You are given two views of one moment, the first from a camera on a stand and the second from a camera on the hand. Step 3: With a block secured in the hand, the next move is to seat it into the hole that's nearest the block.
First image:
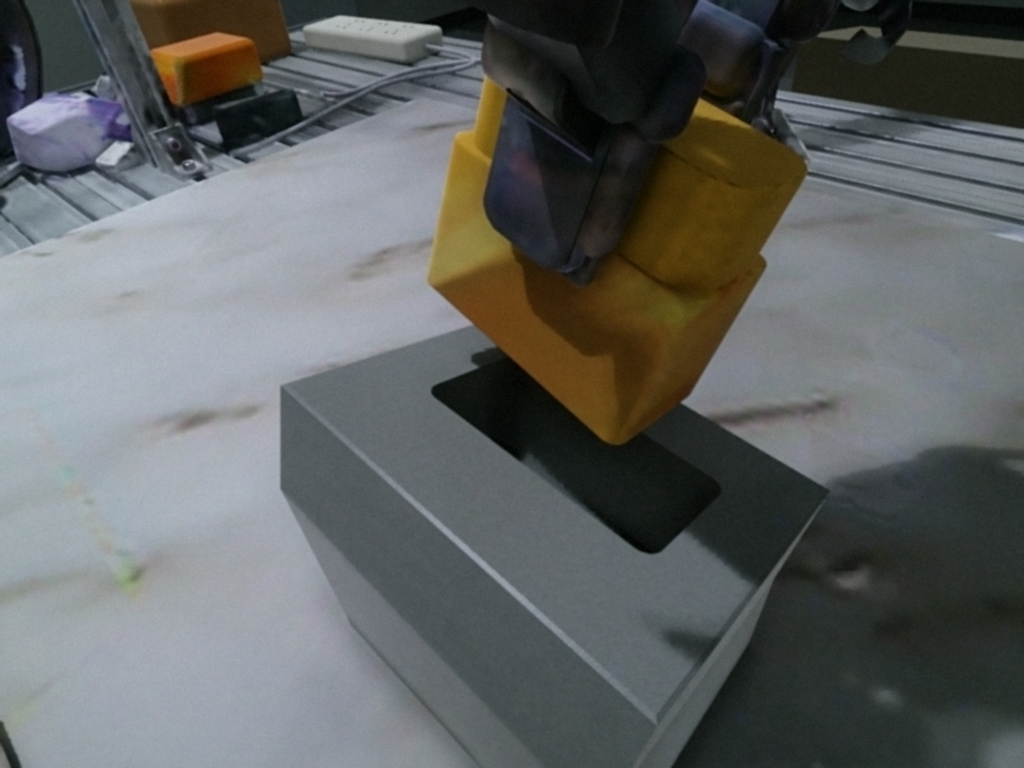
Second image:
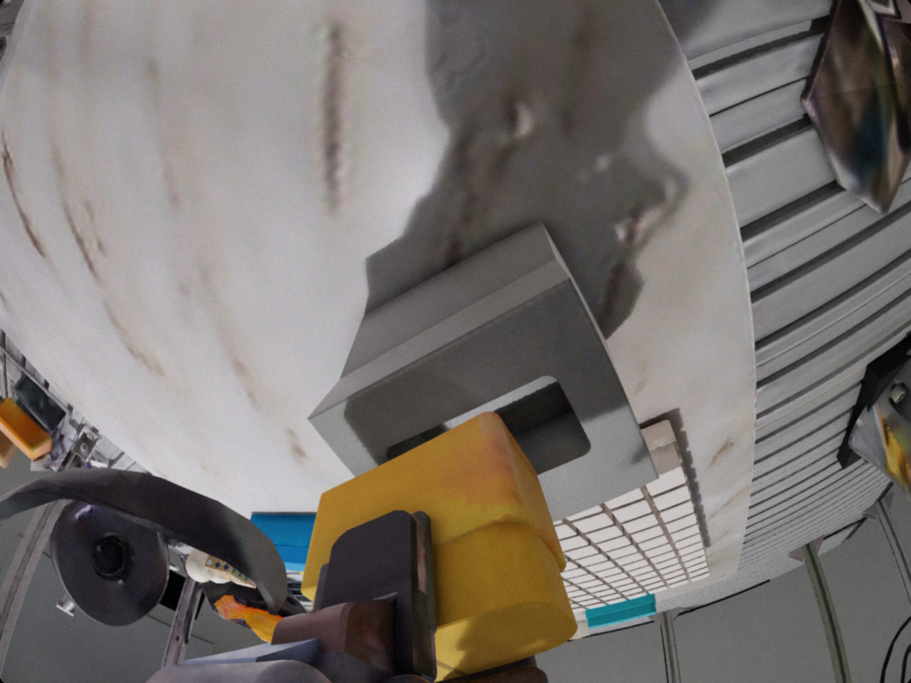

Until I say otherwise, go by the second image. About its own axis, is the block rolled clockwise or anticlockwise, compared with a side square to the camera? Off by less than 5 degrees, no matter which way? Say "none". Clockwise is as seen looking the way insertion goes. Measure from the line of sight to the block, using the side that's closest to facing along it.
Anticlockwise
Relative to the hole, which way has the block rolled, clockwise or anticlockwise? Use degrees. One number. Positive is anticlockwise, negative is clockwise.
-1
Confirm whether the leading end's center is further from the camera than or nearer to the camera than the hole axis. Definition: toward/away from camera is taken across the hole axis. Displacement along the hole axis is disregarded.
Further
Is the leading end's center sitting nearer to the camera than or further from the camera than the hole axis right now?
Further
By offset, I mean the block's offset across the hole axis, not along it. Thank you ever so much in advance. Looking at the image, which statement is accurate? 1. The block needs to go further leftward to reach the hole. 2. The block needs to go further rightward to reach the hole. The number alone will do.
2
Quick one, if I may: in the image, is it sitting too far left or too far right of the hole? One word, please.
left
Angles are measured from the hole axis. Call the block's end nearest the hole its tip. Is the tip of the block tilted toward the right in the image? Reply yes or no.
no
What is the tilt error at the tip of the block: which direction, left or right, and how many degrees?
Left, 12°
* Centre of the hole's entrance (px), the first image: [571, 436]
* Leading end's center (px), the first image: [555, 333]
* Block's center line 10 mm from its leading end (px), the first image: [567, 300]
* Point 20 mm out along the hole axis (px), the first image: [594, 365]
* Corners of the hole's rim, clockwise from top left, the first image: [423, 389], [516, 353], [727, 487], [651, 560]
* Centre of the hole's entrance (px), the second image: [485, 453]
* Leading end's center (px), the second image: [426, 489]
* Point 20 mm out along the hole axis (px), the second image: [481, 493]
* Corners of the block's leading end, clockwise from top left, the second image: [315, 495], [492, 405], [539, 476], [376, 548]
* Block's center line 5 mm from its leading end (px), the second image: [426, 501]
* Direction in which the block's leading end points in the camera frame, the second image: [-0.08, -0.38, 0.92]
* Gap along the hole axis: 18.0 mm
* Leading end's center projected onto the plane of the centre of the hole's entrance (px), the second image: [435, 455]
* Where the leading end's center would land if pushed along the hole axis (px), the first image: [538, 394]
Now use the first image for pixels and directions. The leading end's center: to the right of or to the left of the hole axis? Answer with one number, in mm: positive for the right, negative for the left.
-10.6
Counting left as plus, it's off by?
10.6 mm
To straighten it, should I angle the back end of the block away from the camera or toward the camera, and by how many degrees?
Away from the camera, 11 degrees
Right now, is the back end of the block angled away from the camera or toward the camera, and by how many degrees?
Toward the camera, 11 degrees
